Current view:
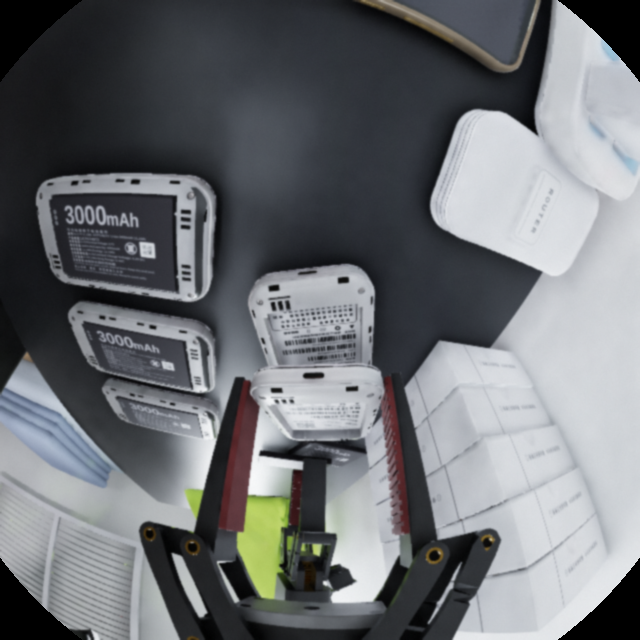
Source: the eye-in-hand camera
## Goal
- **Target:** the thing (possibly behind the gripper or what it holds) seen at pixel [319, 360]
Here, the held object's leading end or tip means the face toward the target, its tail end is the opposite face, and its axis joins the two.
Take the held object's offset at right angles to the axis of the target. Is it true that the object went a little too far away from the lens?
Yes
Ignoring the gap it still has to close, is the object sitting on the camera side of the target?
No
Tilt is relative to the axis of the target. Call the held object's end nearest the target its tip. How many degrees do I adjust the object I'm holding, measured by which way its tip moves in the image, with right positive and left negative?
-3.9°
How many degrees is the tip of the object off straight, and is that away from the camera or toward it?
12.6°, toward the camera
